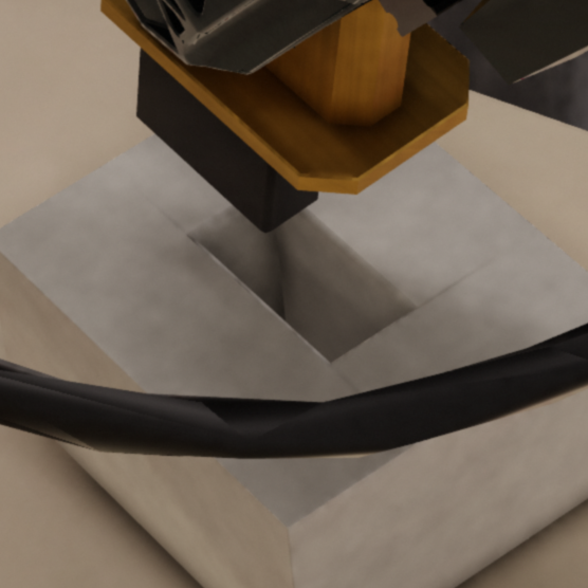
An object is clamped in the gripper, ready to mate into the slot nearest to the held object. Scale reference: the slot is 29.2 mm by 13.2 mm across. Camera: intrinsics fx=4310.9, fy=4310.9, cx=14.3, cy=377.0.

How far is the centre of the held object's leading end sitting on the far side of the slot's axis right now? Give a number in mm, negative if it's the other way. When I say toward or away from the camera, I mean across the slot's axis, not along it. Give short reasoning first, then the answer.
Leading end at (226, 158), slot at (300, 270)
Gap along the axis ≈ 18.7 mm
Pushed straight in, it lands at (237, 254)
Its miss has a component of 22.1 px to the far side
Scale that way ≈ 5.63 px/mm
Offset = 22.1 / 5.63 = 3.9 mm
So: +3.9
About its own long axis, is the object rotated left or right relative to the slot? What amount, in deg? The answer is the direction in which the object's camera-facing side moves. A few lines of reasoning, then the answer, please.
Across its leading end, its midline runs from (159, 97) to (294, 220)
Matched to the slot, that would run from (165, 94) to (288, 223)
So it's rolled about 4° right
So: Right, 4°
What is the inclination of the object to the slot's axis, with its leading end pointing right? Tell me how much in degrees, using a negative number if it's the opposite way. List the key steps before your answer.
Leading end at (226, 158)
10 mm back along its center line: (230, 109)
If it were straight, that would be at (220, 104)
The difference has a component of 9.8 px right
At about 7.88 px/mm, that's 9.8 / 7.88 = 1.2 mm
Its upper end leans asin(1.2 / 10) = 7° that way, so its leading end points left
So: -7
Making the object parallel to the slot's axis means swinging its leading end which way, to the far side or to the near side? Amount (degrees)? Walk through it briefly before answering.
If it were straight, the object would be seen about 44° from end-on
It's seen about 38° from end-on
Its upper end leans 44 - 38 = 6° to the near side, so its leading end points to the far side
So: Near side, 6°
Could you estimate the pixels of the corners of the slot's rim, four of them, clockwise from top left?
(188, 233), (271, 181), (414, 307), (329, 362)
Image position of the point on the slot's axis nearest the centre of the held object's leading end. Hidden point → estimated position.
(290, 173)
